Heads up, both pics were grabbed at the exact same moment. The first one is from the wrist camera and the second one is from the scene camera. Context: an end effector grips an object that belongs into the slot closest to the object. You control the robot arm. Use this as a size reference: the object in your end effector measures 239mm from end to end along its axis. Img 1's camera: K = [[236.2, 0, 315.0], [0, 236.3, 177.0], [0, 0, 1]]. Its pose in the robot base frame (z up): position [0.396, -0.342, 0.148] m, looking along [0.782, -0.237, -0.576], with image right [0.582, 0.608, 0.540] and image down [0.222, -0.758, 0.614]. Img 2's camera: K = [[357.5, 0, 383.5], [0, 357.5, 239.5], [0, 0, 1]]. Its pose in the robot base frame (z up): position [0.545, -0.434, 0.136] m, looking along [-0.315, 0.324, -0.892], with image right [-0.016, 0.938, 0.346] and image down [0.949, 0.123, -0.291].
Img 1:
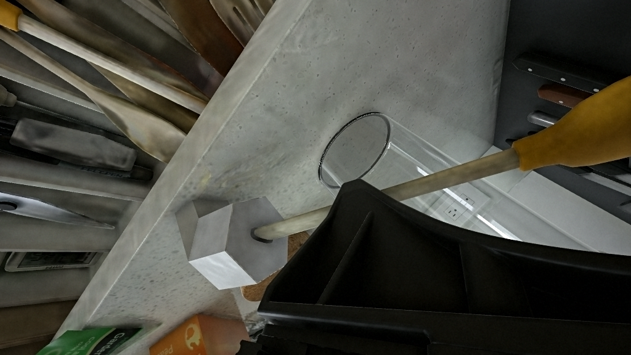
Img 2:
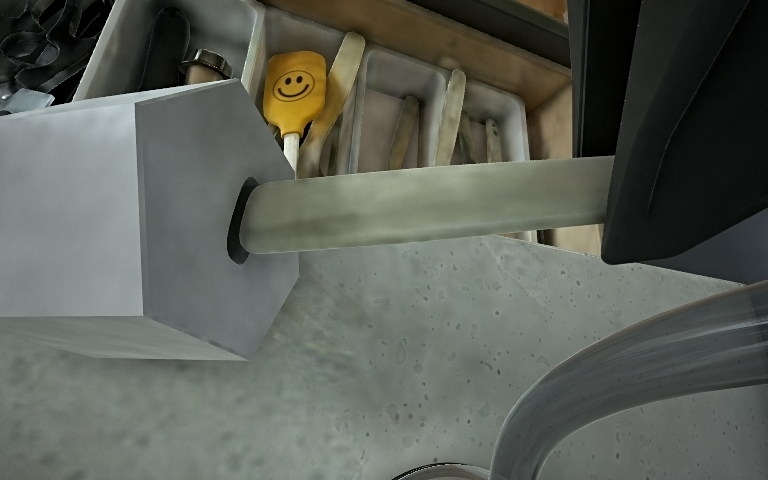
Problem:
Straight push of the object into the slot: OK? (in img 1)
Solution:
Yes. It's lined up and straight, so guide it straight in.
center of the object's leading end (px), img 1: [262, 235]
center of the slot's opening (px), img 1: [262, 235]
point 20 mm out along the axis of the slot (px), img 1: [282, 229]
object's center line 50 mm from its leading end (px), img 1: [317, 218]
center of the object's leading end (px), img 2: [248, 218]
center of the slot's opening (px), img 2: [246, 218]
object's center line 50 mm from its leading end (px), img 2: [475, 198]
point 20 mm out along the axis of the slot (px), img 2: [331, 213]
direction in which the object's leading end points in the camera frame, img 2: [-0.98, 0.07, 0.18]
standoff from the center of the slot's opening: 0.3 mm
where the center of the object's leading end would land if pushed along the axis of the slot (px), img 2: [247, 218]
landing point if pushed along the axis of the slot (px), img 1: [261, 235]
